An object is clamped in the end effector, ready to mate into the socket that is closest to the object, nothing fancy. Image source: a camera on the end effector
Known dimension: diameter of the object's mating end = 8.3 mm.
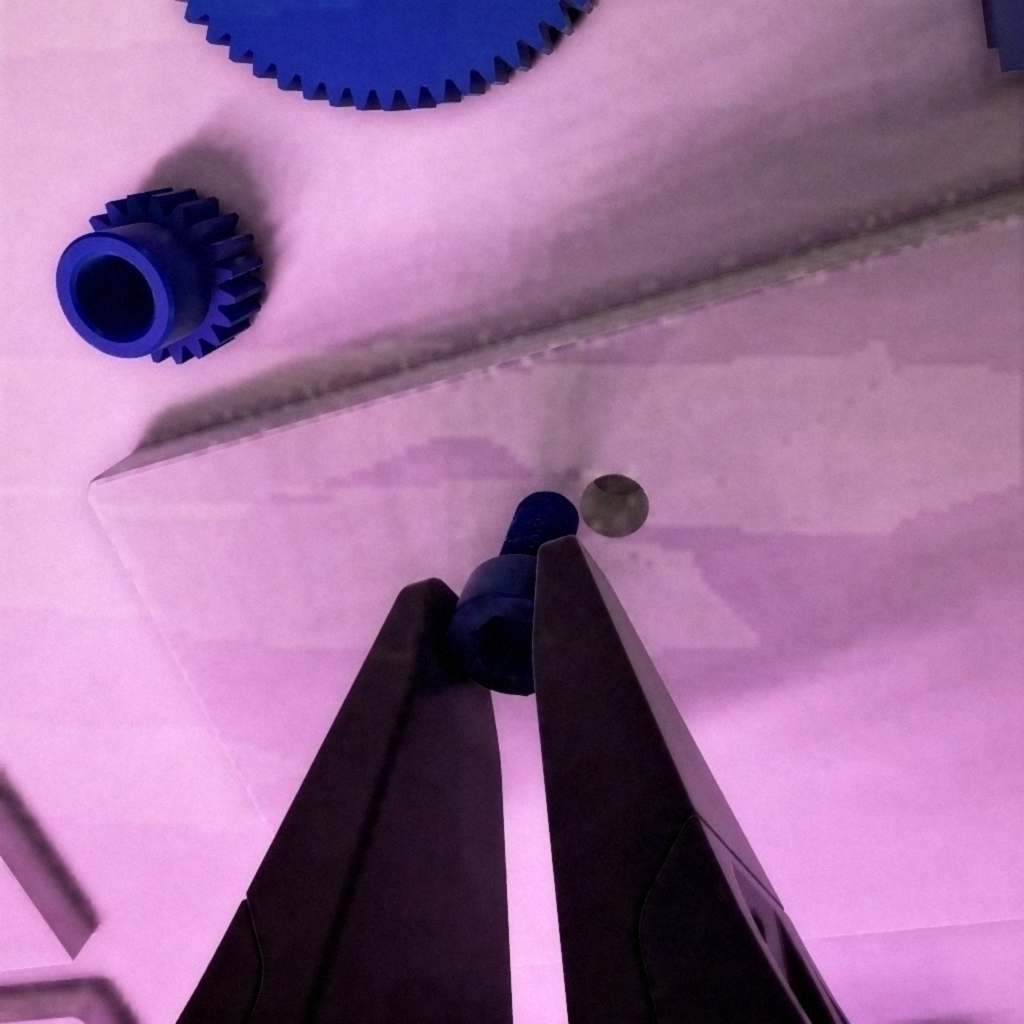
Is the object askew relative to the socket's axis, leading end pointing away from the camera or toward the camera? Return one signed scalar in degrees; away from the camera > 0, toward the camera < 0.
-2.4
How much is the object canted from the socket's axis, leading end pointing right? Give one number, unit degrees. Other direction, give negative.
1.5
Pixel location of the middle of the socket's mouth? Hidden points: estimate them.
(614, 506)
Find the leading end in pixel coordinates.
(547, 518)
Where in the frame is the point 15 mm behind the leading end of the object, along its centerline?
(527, 577)
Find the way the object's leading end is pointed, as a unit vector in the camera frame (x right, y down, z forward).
[0.19, -0.45, 0.87]
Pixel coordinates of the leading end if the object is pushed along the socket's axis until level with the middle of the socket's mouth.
(552, 501)
